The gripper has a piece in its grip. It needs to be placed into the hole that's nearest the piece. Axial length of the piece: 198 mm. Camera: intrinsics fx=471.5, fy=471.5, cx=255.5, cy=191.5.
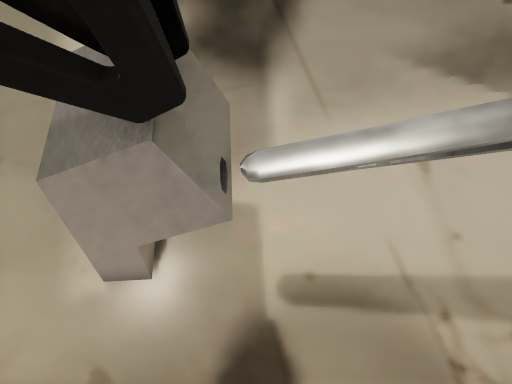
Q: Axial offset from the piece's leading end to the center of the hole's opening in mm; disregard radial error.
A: 5 mm
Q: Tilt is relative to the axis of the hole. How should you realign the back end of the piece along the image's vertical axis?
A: Tilt it up
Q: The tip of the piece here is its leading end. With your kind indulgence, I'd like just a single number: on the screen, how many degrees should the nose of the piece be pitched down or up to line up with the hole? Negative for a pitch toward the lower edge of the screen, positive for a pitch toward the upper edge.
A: -8°
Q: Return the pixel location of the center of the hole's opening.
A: (223, 175)
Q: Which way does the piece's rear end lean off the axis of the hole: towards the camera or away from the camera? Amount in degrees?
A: 10° away
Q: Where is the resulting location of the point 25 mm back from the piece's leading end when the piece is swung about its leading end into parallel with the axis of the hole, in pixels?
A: (317, 145)
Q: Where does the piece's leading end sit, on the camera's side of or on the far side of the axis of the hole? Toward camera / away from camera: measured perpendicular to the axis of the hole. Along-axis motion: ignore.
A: far side
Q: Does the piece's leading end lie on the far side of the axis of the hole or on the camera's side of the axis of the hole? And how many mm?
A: 3 mm to the far side
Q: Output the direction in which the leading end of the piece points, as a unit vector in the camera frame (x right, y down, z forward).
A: [-0.98, 0.16, 0.15]
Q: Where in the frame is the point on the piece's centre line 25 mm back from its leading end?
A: (321, 155)
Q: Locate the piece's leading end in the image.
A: (241, 169)
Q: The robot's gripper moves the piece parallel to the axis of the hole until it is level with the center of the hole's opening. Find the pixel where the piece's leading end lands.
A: (227, 173)
